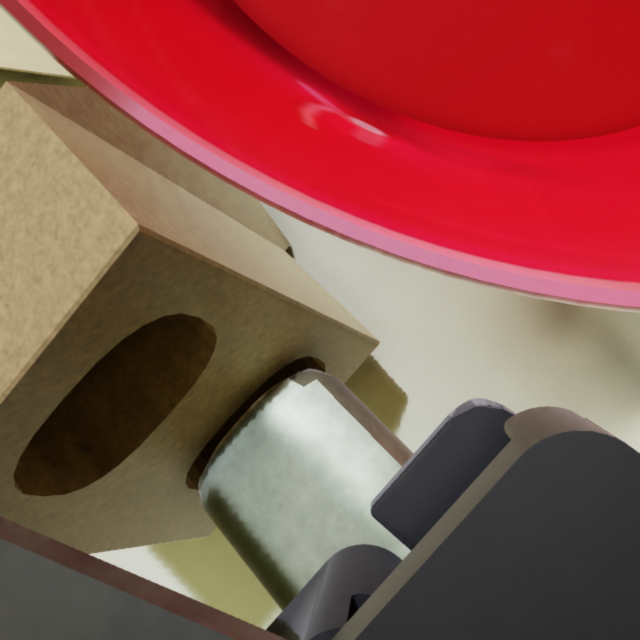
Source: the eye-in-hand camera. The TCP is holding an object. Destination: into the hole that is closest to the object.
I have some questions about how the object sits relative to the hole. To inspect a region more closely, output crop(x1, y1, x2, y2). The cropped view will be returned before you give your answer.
crop(110, 270, 420, 580)
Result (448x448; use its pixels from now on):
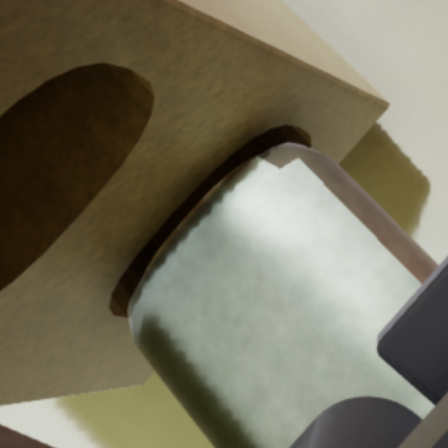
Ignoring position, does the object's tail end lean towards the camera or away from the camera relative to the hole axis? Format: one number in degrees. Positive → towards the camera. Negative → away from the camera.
0
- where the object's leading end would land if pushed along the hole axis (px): (206, 217)
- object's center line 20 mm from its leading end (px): (283, 305)
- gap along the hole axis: 1.1 mm
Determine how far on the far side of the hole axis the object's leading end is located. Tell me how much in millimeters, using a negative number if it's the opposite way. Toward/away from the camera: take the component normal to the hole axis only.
-4.3
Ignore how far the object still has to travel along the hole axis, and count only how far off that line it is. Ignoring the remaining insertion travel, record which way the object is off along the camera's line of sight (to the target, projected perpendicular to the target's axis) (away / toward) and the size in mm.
Toward, 4.3 mm
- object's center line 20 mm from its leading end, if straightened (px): (282, 306)
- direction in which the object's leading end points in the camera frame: [-0.65, -0.63, 0.43]
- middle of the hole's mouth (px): (213, 224)
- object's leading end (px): (210, 222)
